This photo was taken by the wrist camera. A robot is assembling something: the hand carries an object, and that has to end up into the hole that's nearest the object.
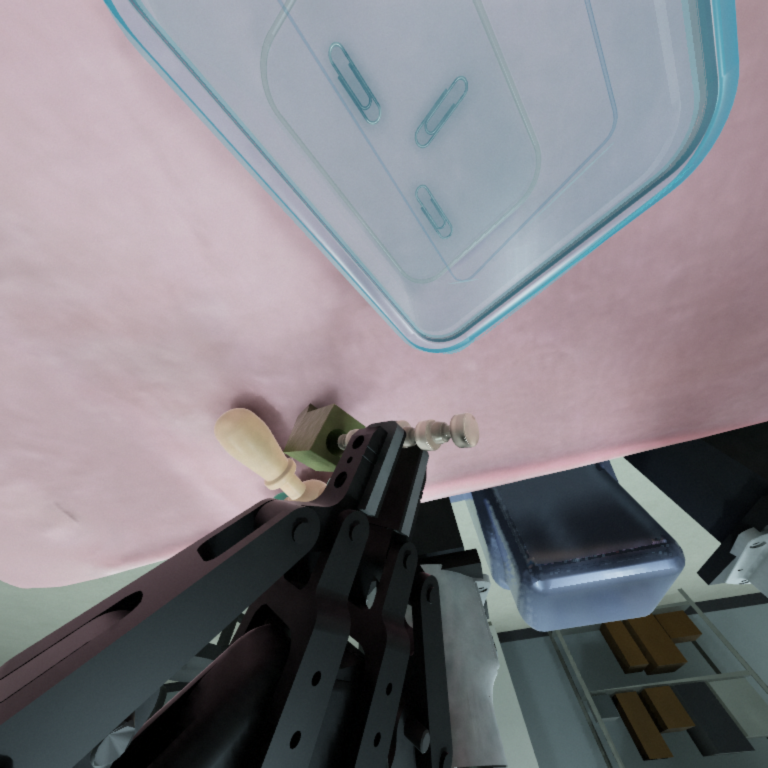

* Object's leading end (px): (342, 442)
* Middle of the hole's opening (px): (338, 442)
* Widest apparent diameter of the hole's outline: 27 px
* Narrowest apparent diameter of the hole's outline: 23 px
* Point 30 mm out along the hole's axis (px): (368, 438)
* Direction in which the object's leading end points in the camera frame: [-0.70, 0.21, 0.68]
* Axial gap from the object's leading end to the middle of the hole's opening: 2.5 mm
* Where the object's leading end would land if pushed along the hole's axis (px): (340, 442)
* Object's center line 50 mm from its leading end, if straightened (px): (402, 435)

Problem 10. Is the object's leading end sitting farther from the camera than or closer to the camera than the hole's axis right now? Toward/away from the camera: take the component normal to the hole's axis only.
Farther

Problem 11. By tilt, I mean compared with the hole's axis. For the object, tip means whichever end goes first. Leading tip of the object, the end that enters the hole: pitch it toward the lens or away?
Away

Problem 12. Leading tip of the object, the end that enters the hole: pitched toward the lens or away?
Toward the lens

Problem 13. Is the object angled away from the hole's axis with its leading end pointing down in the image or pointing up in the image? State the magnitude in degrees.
Up, 1°
